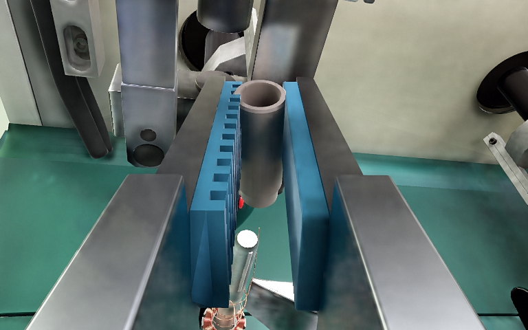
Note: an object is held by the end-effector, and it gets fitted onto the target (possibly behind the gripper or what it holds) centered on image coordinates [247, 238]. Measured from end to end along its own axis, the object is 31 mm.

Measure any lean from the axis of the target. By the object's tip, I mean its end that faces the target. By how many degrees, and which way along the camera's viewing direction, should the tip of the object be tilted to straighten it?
2° toward the camera
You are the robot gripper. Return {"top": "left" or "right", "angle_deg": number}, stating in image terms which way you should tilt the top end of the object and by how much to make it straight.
{"top": "right", "angle_deg": 9}
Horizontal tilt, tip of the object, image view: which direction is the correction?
Left
